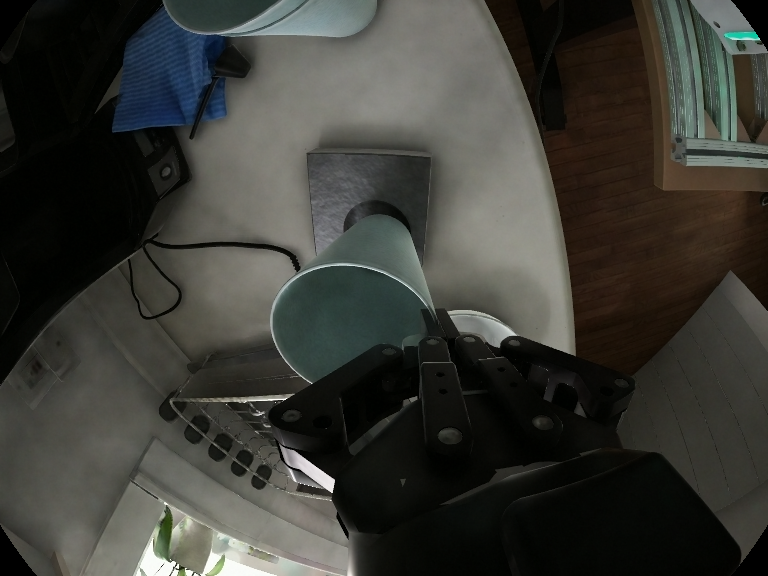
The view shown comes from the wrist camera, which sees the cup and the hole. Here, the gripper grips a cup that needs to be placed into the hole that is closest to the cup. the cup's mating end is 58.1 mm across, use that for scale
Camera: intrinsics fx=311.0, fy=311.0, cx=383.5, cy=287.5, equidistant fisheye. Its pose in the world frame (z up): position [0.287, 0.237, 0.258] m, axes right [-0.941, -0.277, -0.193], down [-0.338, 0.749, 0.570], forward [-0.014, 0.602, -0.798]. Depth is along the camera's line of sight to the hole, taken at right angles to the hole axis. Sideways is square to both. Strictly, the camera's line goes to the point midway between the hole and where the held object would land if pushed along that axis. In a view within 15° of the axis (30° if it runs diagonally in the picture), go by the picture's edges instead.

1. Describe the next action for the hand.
Tilt the cup's back end 2.8° left and 7.2° away from the camera, pivoting on its leading end. Move the cup 7.2 mm left and 6.6 mm toward the camera. Then push it straight in.
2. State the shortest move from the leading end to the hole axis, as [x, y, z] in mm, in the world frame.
[6.4, -7.4, 0.0]
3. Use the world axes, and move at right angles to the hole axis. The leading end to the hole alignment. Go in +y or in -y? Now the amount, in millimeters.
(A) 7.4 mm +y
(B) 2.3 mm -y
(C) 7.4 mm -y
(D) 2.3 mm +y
C
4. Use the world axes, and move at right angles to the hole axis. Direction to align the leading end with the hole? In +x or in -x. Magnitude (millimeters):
+x, 6.4 mm
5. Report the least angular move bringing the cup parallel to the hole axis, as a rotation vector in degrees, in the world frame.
[-7, 4, 0]
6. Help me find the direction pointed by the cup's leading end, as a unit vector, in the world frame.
[0.06, 0.12, -0.99]
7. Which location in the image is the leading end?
(380, 244)
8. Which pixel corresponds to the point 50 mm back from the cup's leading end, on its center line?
(372, 270)
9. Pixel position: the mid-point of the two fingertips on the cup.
(431, 325)
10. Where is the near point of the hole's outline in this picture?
(390, 203)
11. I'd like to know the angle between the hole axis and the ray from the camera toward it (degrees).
28.2°
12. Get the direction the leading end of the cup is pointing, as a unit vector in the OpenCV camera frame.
[0.10, -0.50, 0.86]
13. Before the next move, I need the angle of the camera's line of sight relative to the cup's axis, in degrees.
23.0°
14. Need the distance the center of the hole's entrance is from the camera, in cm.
27.0 cm
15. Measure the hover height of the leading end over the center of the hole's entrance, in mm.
4.6 mm
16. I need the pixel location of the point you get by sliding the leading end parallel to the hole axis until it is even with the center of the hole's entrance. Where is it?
(381, 242)
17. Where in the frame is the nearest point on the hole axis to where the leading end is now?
(375, 235)
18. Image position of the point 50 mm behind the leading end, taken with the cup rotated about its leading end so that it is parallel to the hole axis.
(366, 276)
